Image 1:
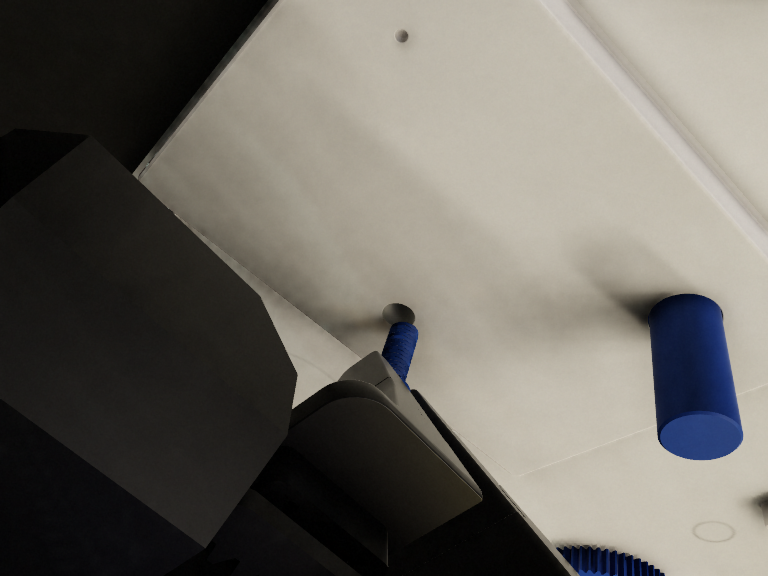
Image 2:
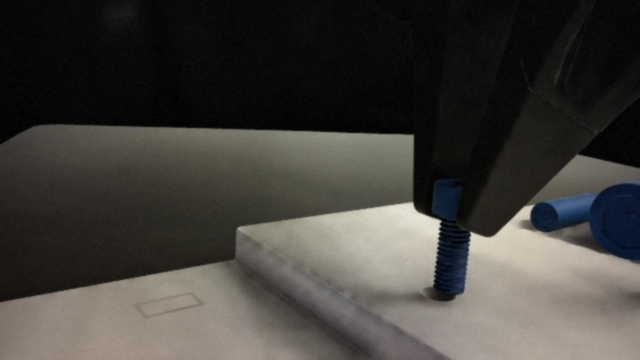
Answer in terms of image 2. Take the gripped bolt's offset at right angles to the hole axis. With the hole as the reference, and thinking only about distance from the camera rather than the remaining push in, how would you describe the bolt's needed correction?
Further from the camera
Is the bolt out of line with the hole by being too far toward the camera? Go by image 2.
Yes
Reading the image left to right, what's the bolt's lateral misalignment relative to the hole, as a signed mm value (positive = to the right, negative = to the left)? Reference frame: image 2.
+3 mm
